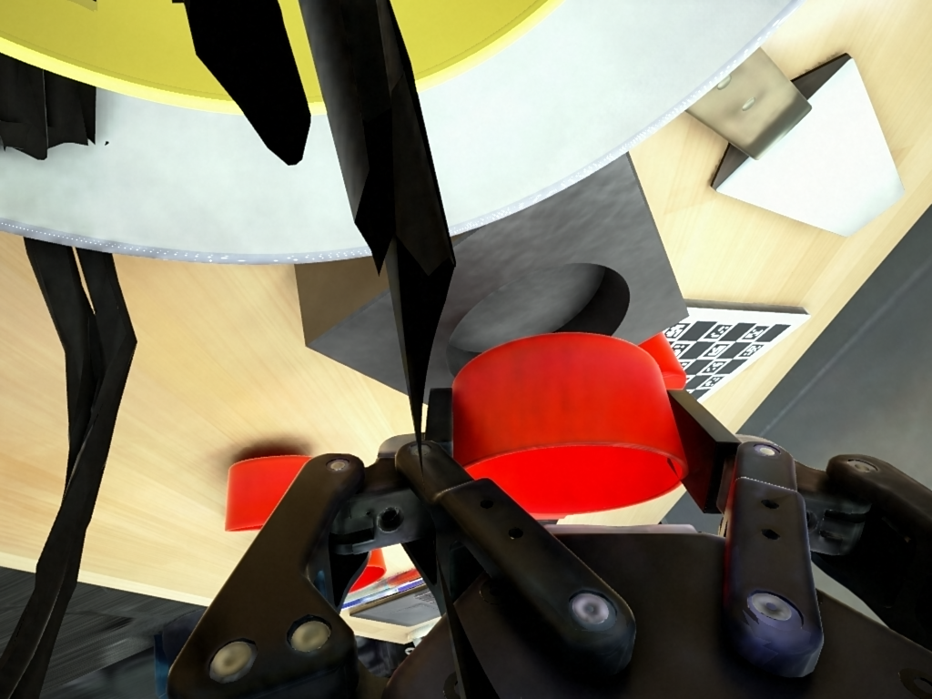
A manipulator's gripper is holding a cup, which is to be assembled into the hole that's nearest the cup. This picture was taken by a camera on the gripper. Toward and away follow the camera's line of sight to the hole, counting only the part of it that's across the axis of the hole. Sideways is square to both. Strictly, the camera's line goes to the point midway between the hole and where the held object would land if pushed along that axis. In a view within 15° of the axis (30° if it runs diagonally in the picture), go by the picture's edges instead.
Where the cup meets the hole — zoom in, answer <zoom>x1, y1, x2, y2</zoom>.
<zoom>330, 10, 780, 460</zoom>
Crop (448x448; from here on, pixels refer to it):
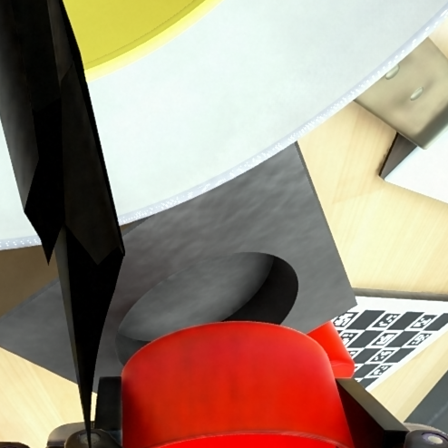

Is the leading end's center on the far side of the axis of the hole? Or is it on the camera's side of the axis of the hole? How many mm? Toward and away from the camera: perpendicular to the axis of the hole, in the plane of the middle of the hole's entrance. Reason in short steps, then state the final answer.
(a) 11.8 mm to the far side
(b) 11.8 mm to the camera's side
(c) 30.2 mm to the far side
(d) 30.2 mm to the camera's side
Leading end at (221, 373), hole at (207, 323)
Gap along the axis ≈ 28.2 mm
Pushed straight in, it lands at (192, 312)
Its miss has a component of 16.4 px towards the camera
Scale that way ≈ 1.39 px/mm
Offset = 16.4 / 1.39 = 11.8 mm
So: b

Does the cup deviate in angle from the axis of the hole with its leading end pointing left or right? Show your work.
Leading end at (221, 373)
20 mm back along its center line: (227, 427)
If it were straight, that would be at (244, 424)
The difference has a component of 17.3 px left
At about 3.08 px/mm, that's 17.3 / 3.08 = 5.6 mm
Its back end leans asin(5.6 / 20) = 16° that way, so its leading end points right
So: right
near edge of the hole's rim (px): (182, 268)
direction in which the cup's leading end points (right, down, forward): [-0.01, -0.85, 0.53]
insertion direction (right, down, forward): [-0.29, -0.78, 0.55]
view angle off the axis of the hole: 58°
